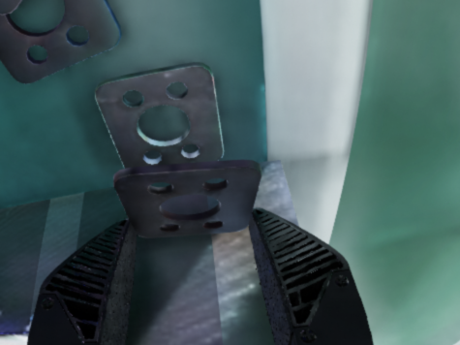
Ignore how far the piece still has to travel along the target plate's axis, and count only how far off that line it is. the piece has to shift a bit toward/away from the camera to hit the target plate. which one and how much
toward, 5 mm
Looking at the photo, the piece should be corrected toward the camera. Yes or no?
Yes
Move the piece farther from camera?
No
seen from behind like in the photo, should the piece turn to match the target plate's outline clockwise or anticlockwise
anticlockwise
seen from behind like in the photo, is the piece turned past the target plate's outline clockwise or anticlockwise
clockwise
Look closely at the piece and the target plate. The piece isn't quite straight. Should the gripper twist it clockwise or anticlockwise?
anticlockwise
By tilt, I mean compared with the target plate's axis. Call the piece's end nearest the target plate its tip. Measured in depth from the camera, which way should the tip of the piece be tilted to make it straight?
Away from the camera
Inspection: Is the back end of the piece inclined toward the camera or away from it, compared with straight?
The back end is inclined 13° away from the camera.
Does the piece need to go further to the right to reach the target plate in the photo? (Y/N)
N
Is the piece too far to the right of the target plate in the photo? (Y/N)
Y
